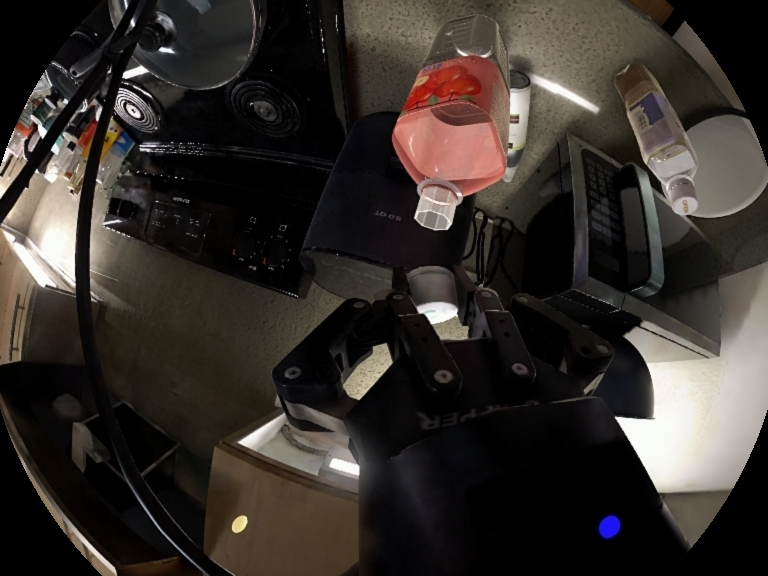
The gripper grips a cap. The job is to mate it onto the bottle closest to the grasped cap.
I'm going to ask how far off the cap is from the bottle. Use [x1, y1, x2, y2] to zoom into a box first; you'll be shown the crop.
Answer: [340, 190, 520, 370]
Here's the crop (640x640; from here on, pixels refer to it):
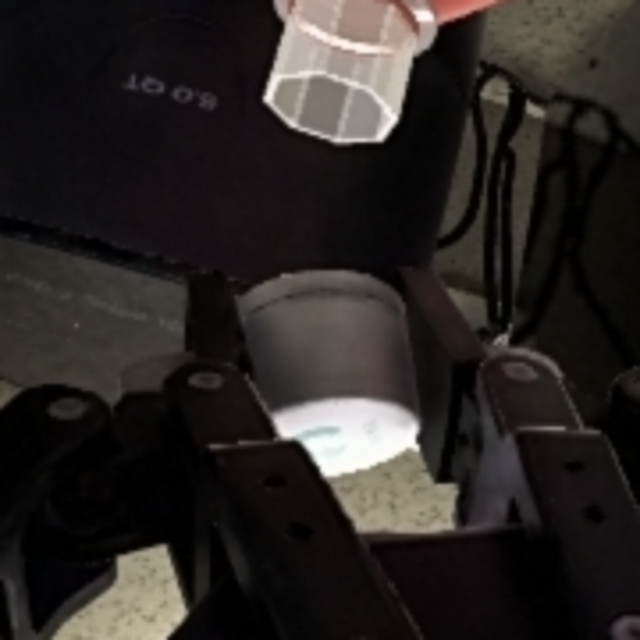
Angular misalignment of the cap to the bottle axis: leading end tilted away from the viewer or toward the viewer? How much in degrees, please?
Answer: Away, 17°
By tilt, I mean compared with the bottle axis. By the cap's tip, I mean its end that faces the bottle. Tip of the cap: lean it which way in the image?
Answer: Right
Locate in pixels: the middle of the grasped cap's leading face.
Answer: [314, 320]
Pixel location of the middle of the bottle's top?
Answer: [329, 109]
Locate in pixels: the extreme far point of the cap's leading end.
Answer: [309, 365]
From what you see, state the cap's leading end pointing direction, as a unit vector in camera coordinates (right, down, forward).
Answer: [-0.04, -0.86, 0.51]
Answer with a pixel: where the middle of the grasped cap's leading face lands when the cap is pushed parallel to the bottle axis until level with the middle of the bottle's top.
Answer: [365, 115]
